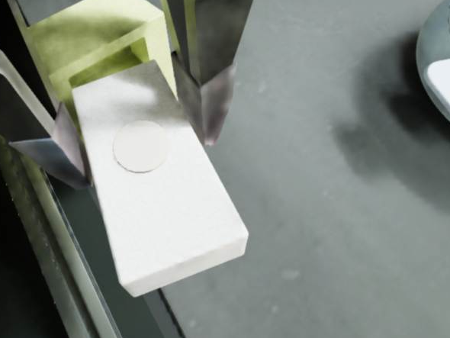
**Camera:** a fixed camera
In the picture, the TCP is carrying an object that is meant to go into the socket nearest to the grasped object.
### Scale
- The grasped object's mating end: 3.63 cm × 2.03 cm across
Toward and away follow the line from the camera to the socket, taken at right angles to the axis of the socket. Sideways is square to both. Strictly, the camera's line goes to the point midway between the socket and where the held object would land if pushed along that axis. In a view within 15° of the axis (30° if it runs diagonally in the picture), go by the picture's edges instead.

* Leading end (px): (117, 88)
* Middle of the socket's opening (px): (112, 74)
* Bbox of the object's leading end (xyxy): [70, 57, 160, 116]
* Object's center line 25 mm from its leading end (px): (136, 136)
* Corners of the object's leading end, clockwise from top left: (70, 88), (154, 57), (160, 87), (84, 116)
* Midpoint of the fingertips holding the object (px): (143, 156)
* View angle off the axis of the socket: 45.4°
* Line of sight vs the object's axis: 50.6°
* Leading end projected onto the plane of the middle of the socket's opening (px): (111, 80)
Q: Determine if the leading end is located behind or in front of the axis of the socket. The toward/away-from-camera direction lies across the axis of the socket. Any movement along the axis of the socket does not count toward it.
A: Behind
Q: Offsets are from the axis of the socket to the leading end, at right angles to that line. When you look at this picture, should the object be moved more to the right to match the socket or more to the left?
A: right
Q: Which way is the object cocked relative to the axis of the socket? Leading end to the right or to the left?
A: Right
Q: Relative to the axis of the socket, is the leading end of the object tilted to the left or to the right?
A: Right
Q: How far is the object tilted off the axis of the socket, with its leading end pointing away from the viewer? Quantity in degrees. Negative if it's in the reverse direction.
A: -1.1
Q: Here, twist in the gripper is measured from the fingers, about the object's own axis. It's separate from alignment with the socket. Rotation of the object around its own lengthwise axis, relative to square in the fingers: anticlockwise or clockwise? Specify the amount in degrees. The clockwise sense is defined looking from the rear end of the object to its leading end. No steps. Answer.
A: 1.5° clockwise
